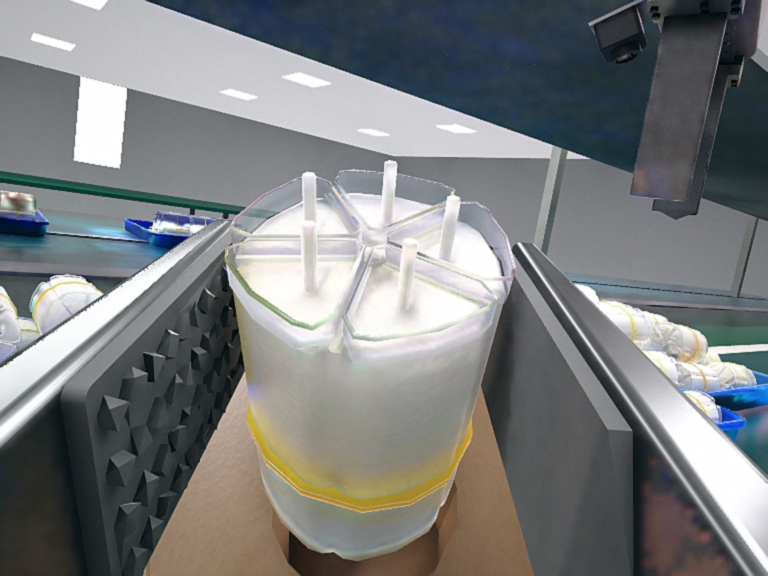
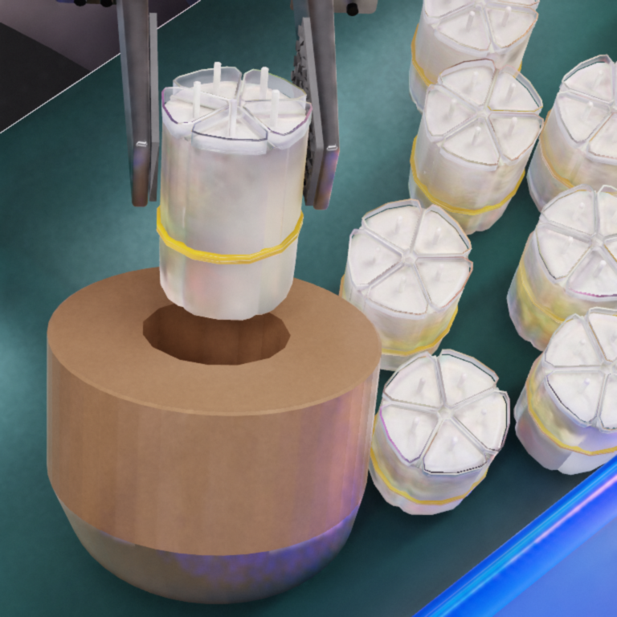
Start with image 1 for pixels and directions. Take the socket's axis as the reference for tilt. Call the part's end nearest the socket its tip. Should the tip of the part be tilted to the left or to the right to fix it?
The tip should be tilted to the right.
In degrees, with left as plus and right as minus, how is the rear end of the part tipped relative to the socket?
-1.6°
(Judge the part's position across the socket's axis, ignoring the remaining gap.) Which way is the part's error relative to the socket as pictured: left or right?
Left
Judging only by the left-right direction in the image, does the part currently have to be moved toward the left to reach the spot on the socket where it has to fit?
No
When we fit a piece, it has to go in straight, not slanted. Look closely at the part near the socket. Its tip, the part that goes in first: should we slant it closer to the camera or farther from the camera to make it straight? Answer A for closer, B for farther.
B
